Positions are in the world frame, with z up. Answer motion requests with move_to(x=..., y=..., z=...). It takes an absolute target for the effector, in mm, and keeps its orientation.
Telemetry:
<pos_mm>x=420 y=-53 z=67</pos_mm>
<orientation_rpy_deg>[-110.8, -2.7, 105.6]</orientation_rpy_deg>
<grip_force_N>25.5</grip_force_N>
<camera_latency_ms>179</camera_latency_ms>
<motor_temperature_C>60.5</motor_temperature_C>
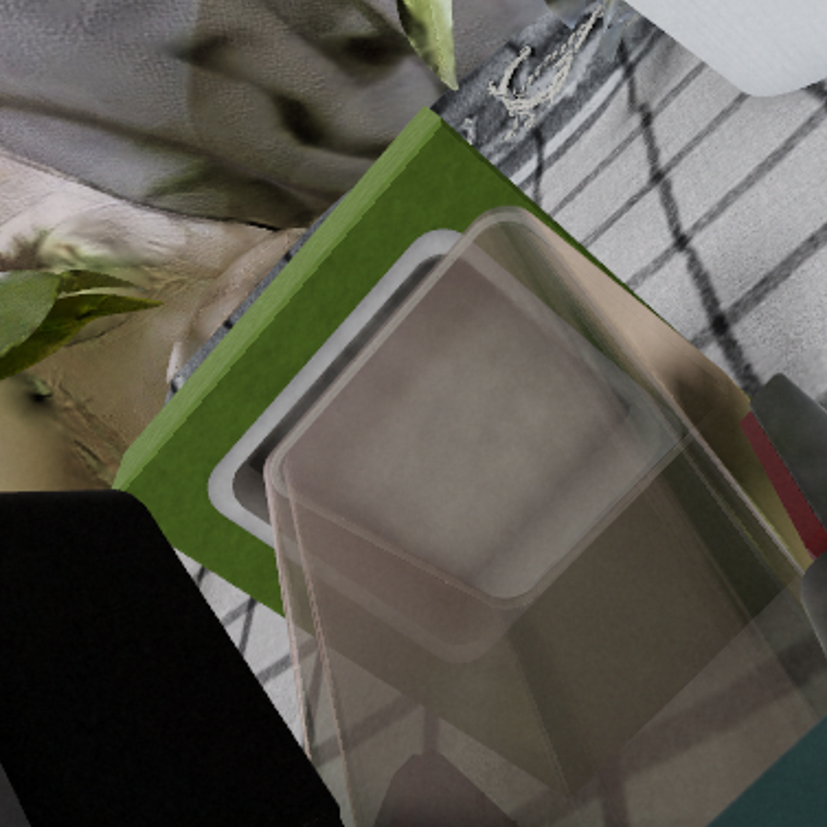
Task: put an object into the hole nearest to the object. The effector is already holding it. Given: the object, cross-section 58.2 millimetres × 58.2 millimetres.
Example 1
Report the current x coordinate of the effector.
420 mm
